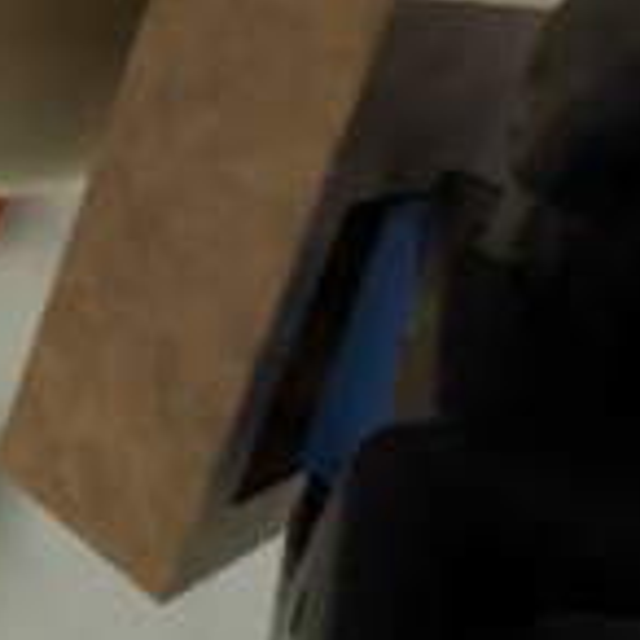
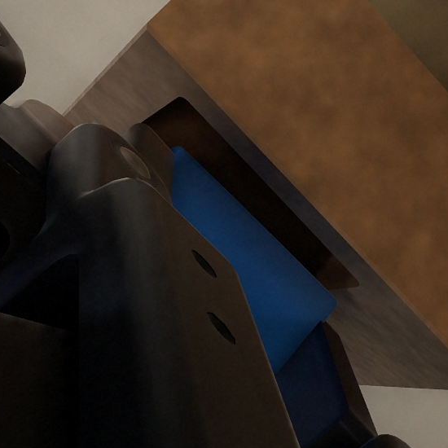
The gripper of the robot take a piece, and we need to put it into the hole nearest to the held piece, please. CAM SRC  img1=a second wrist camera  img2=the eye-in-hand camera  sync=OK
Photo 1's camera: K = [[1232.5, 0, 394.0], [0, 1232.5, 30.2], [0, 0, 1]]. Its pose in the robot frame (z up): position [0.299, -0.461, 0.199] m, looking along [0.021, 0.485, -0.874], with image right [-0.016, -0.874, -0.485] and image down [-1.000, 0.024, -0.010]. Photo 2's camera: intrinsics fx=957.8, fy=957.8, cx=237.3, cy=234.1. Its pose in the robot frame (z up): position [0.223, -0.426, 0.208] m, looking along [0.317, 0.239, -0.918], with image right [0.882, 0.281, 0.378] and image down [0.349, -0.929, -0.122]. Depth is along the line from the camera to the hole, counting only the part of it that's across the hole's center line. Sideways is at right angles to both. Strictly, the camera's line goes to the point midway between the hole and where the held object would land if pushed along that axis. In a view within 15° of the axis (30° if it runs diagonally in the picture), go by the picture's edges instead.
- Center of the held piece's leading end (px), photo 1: (380, 320)
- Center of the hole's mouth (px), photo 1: (337, 342)
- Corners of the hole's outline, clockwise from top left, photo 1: (346, 205), (438, 186), (330, 457), (228, 513)
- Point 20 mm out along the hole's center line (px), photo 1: (487, 438)
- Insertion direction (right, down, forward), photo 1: [-0.80, -0.39, 0.45]
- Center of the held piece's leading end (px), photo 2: (241, 233)
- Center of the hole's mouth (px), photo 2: (244, 203)
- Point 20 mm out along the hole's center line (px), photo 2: (155, 302)
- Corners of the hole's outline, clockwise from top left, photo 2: (134, 127), (179, 92), (363, 285), (297, 294)
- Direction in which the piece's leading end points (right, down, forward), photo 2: [0.61, -0.68, 0.41]
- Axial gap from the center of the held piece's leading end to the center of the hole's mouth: 2.3 mm
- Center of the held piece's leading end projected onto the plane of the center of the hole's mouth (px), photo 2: (250, 222)
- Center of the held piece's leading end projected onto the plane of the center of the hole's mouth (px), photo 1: (364, 310)

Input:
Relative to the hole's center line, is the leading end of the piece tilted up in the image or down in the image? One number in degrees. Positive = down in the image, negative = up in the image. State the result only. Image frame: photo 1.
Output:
-2

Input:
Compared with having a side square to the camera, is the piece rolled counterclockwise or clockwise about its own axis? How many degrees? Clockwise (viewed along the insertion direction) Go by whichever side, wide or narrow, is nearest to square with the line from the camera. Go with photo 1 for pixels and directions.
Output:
30 degrees counterclockwise

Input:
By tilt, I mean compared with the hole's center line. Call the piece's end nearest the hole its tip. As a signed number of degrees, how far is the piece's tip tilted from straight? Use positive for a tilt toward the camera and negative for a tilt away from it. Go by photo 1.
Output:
-3°

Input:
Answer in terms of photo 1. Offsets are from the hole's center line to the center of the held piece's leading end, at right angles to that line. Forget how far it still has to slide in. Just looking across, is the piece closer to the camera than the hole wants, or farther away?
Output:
farther away

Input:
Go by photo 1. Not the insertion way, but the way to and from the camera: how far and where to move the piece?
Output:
1.7 mm closer to the camera

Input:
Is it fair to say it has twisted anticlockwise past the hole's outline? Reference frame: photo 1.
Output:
Yes

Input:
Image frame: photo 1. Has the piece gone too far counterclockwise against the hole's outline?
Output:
Yes
